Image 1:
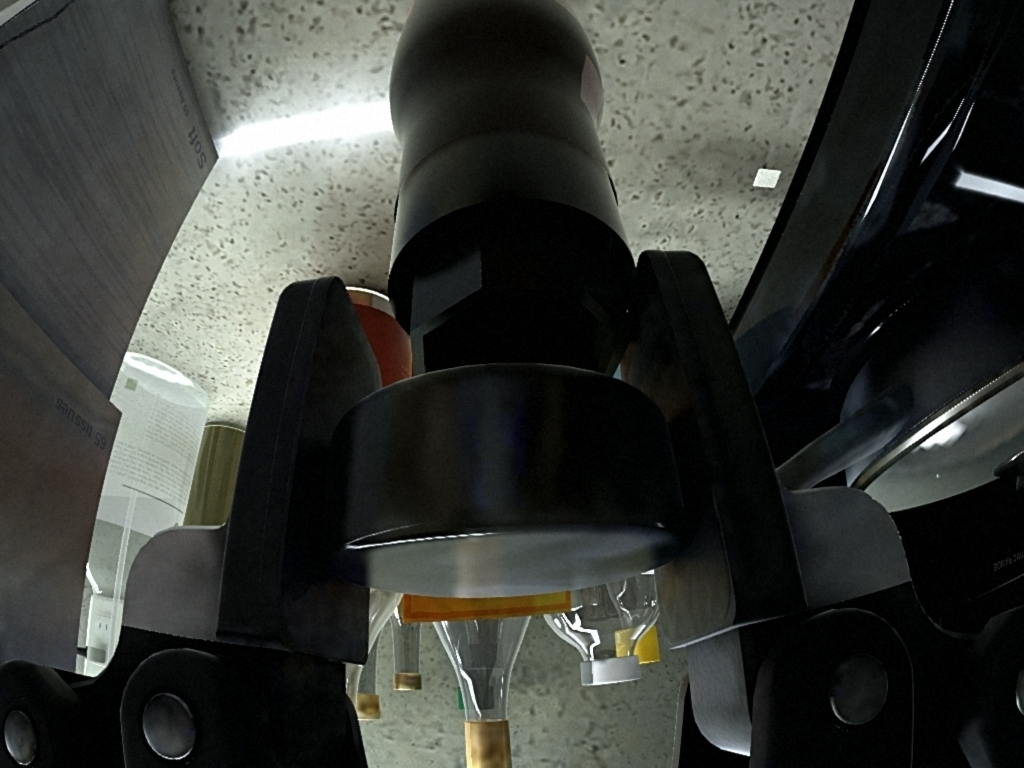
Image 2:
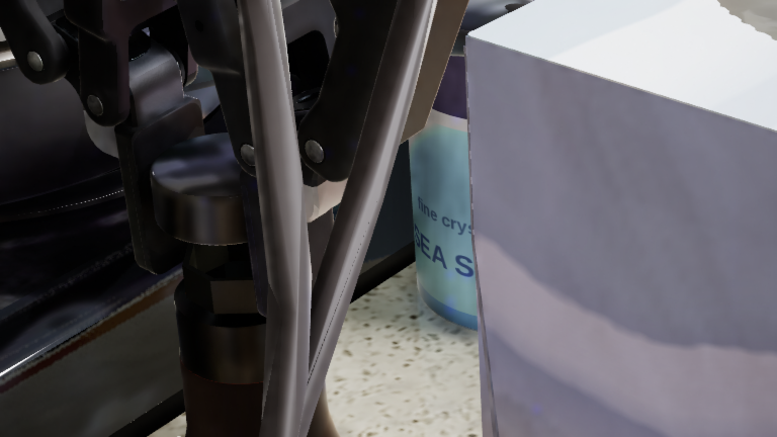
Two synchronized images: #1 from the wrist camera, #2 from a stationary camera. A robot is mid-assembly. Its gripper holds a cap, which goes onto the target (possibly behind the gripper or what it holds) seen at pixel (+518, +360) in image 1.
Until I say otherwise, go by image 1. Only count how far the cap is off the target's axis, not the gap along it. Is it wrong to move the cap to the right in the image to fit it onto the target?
No
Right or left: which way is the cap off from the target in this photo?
It's off to the left.
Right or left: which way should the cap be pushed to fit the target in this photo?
It should be pushed to the right.
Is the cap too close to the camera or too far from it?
Too close
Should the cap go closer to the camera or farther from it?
Farther
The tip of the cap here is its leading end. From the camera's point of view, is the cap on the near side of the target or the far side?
The near side.
